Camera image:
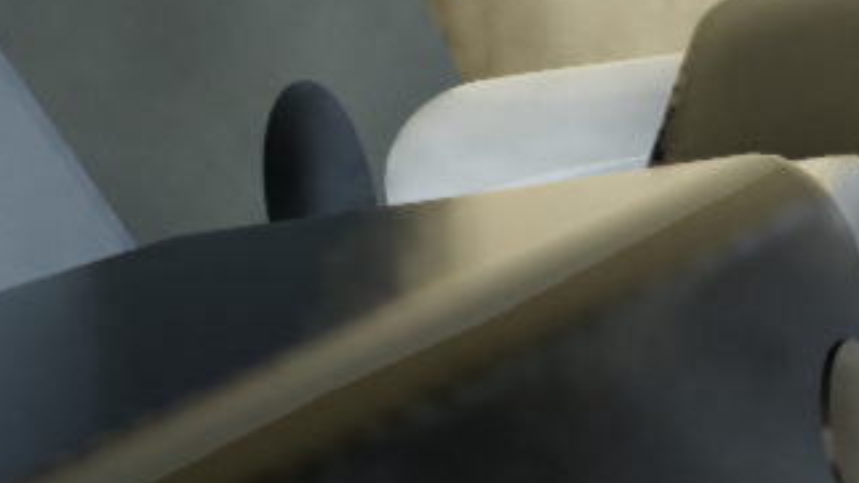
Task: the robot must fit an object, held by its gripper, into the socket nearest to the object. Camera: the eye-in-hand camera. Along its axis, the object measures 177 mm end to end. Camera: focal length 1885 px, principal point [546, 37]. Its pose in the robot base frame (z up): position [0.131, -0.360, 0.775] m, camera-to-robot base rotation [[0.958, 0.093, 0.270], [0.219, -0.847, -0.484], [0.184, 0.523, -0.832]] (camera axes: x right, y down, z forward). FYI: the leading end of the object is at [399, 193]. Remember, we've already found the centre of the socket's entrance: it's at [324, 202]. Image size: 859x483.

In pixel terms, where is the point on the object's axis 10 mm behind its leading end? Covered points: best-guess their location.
[524, 174]

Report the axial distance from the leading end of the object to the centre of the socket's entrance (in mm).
9

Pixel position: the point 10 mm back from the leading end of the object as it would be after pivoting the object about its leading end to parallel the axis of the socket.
[532, 172]

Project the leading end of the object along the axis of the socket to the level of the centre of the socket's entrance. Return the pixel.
[285, 212]

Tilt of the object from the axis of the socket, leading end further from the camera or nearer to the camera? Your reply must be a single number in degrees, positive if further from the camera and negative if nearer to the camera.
7.9

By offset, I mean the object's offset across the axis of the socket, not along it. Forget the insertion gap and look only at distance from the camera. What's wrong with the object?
Too close to the camera.

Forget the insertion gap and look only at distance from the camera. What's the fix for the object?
Move it away from the camera.

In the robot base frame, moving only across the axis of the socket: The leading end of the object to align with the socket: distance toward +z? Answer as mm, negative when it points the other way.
-5

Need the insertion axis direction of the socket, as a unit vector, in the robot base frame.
[-0.79, -0.51, -0.35]

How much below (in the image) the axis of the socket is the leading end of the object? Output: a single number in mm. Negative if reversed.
0

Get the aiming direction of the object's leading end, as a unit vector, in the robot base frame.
[-0.71, -0.55, -0.45]

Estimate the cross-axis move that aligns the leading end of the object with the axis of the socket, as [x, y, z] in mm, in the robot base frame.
[3.6, -2.4, -4.8]
